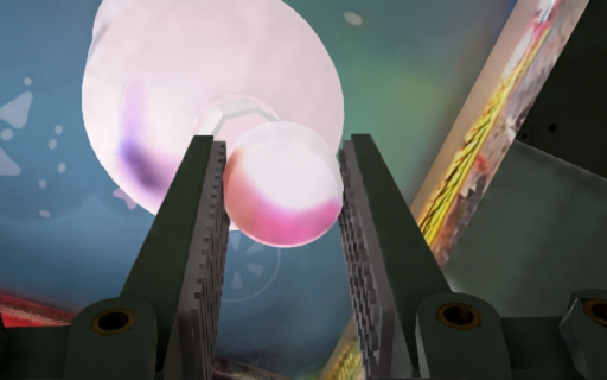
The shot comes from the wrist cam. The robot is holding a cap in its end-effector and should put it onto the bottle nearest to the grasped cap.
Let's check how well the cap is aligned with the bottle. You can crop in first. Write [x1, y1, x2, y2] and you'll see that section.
[220, 70, 430, 280]
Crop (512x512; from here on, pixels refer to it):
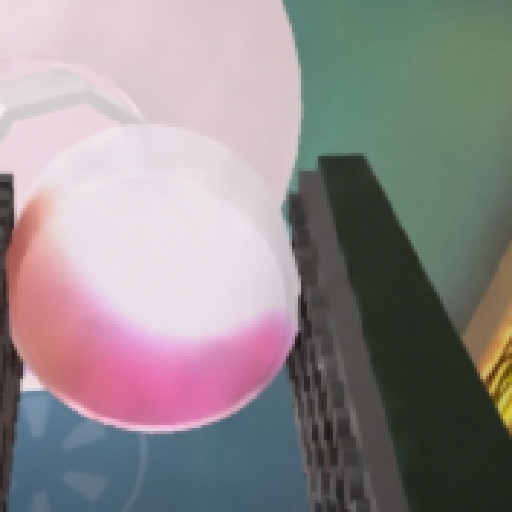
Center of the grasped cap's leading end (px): [152, 254]
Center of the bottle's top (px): [69, 196]
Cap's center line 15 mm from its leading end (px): [153, 300]
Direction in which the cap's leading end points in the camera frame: [-0.03, -0.30, 0.95]
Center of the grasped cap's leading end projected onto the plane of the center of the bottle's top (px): [132, 232]
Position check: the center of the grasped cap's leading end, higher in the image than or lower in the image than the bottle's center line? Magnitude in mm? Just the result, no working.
Lower, 4.3 mm
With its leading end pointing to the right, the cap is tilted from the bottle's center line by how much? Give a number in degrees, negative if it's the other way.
14
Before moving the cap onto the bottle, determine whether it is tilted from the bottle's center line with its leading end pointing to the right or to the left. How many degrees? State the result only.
Right, 14 deg
